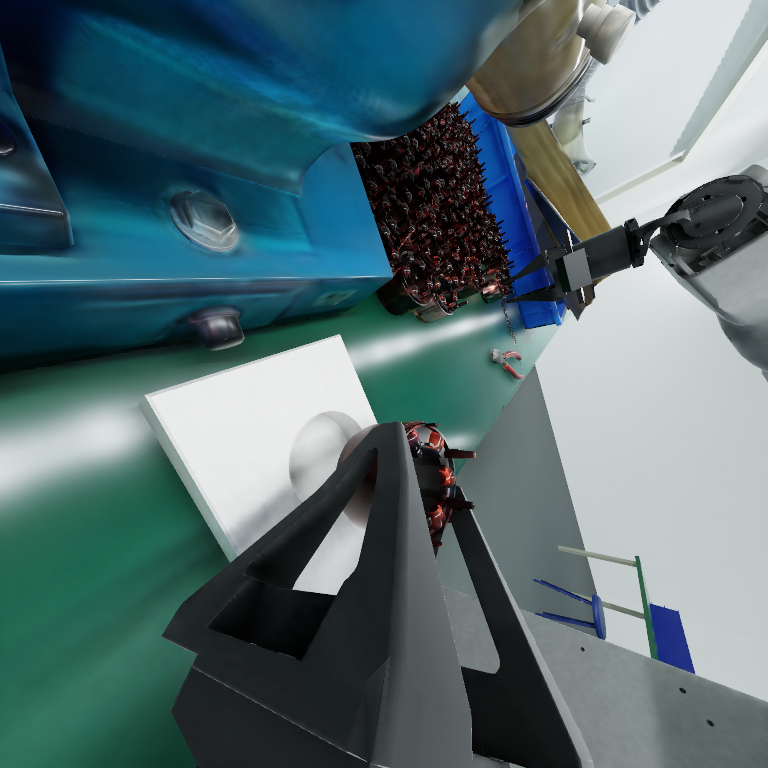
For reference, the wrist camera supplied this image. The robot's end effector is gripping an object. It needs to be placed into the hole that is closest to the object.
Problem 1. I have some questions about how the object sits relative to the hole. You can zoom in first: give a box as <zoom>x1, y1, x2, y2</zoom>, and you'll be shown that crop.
<zoom>220, 340, 490, 610</zoom>
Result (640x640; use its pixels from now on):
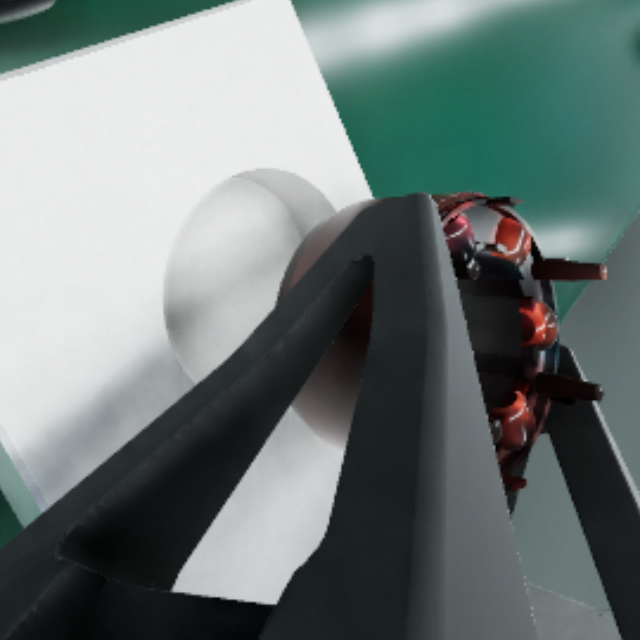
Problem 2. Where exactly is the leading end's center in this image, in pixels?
(363, 317)
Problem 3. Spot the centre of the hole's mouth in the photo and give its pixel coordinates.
(270, 281)
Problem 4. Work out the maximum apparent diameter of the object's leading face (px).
233 px
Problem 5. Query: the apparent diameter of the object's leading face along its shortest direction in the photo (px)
158 px
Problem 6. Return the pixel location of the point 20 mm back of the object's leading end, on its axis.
(436, 325)
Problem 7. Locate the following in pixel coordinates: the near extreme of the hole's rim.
(164, 272)
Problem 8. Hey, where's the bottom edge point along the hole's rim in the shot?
(256, 406)
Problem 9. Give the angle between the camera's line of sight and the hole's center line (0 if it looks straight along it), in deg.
36 degrees
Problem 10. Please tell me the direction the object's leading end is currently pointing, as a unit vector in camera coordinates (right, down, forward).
[-0.72, 0.16, 0.67]
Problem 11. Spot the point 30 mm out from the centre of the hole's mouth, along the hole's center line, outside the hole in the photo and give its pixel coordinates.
(365, 284)
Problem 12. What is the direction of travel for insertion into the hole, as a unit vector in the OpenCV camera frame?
[-0.73, 0.18, 0.66]
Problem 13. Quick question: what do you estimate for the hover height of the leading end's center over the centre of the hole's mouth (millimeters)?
18 mm
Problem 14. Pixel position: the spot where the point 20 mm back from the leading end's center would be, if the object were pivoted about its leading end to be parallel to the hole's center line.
(437, 323)
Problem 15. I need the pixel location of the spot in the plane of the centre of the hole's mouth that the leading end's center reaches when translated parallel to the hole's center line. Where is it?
(308, 313)
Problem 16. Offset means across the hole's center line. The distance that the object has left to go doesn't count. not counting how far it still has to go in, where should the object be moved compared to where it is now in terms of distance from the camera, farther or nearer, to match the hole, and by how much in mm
nearer, 12 mm
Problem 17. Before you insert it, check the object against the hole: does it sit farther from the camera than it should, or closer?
Farther
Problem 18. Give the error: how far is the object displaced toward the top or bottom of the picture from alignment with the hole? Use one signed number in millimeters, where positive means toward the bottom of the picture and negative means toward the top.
+6 mm
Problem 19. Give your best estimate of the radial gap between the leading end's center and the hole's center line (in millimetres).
13 mm
